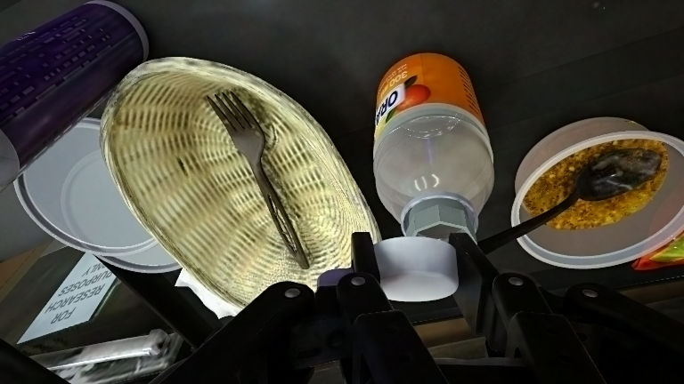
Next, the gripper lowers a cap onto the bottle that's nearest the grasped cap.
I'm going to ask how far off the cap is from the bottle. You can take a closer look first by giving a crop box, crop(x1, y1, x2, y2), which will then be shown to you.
crop(250, 124, 510, 384)
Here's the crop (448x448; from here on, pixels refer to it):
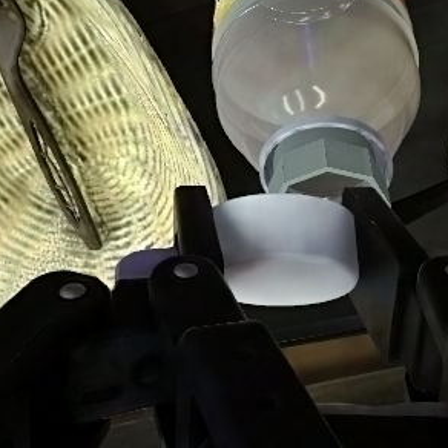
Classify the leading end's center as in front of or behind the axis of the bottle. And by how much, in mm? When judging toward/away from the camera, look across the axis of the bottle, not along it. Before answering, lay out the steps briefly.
Leading end at (276, 223), bottle at (330, 211)
Gap along the axis ≈ 12.9 mm
Pushed straight on, it lands at (274, 183)
Its miss has a component of 31.8 px toward the viewer
Scale that way ≈ 2.99 px/mm
Offset = 31.8 / 2.99 = 10.6 mm
Answer: 10.6 mm in front
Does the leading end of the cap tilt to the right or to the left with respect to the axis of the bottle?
right
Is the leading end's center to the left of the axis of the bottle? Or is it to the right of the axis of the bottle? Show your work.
Leading end at (276, 223), bottle at (330, 211)
Gap along the axis ≈ 12.9 mm
Pushed straight on, it lands at (274, 183)
Its miss has a component of 52.8 px to the left
Scale that way ≈ 4.26 px/mm
Offset = 52.8 / 4.26 = 12.4 mm
Answer: left
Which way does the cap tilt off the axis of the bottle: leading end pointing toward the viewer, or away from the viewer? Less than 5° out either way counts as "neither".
toward
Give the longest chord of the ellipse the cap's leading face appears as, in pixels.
155
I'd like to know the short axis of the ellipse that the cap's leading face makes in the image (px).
58
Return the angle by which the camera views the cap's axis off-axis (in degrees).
68
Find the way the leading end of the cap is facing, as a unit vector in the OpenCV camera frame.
[0.05, -0.87, 0.50]
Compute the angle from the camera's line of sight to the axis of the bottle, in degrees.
46
